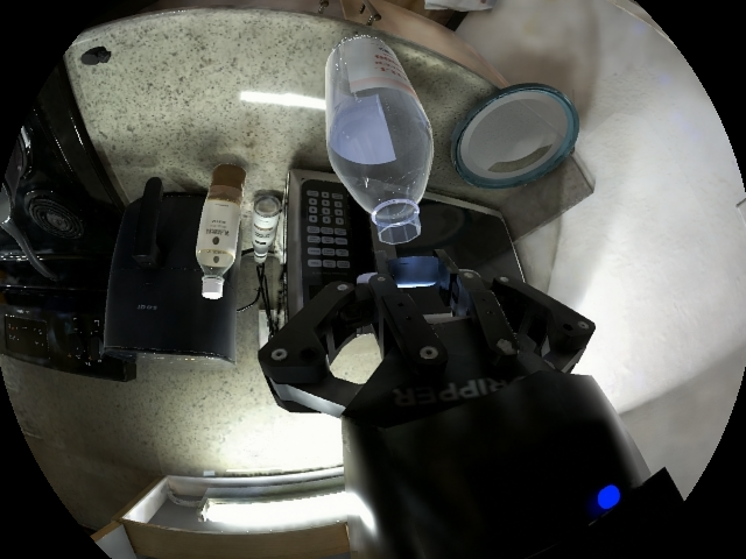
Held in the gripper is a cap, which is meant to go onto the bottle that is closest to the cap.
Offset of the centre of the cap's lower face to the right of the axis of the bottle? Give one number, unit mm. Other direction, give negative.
3.8
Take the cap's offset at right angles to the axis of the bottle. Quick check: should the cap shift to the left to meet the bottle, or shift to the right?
It should shift to the left.
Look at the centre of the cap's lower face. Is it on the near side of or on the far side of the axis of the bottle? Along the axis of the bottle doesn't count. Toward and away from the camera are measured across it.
Far side
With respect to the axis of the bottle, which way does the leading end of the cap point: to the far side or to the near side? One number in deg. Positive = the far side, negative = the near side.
-15
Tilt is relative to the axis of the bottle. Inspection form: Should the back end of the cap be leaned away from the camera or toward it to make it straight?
The back end should be leaned 15° toward the camera.
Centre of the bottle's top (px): (399, 234)
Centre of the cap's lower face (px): (411, 259)
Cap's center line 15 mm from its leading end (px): (412, 284)
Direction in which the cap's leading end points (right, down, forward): [-0.05, -1.00, 0.06]
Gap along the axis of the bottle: 13.0 mm
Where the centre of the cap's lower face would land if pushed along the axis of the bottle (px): (407, 241)
